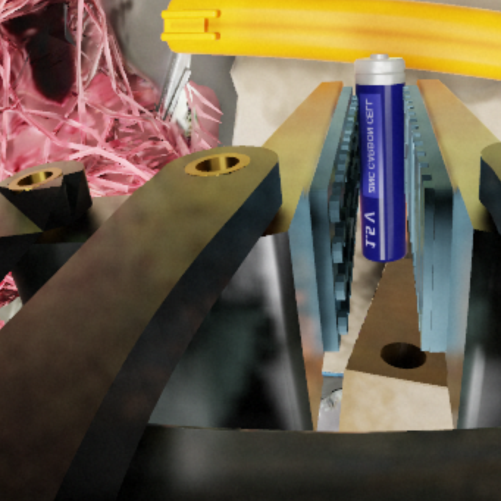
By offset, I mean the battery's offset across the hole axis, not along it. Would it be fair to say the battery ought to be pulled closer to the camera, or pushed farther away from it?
pushed

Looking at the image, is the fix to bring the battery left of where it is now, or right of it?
The fix is to bring it right.

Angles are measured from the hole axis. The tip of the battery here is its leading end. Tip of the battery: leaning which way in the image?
Right

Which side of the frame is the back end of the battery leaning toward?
Left
